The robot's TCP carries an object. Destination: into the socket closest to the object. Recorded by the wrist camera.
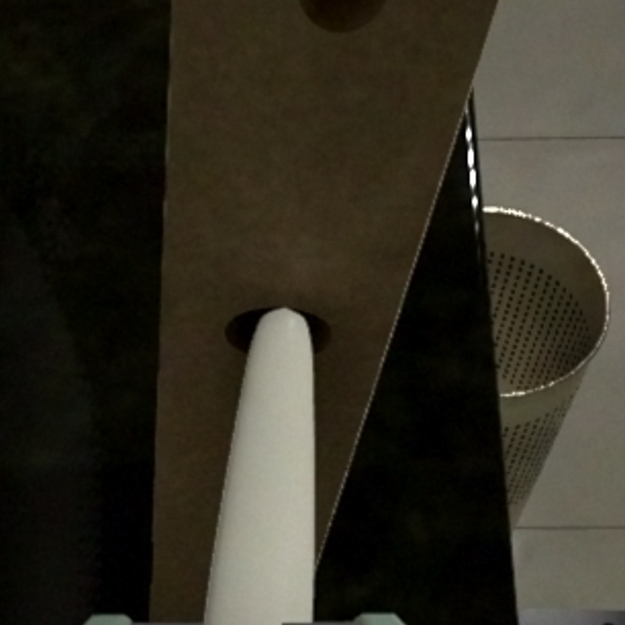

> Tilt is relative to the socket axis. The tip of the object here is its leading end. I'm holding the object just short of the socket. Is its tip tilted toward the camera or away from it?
Toward the camera.
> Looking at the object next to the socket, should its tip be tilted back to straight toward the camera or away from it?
Its tip should be tilted back away from the camera.
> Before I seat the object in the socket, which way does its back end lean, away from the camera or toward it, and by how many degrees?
Away from the camera, by 5 degrees.
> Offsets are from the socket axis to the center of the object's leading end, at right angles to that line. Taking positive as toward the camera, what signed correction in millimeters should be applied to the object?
-6 mm
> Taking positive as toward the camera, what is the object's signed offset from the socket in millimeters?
+6 mm
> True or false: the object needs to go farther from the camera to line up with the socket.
True
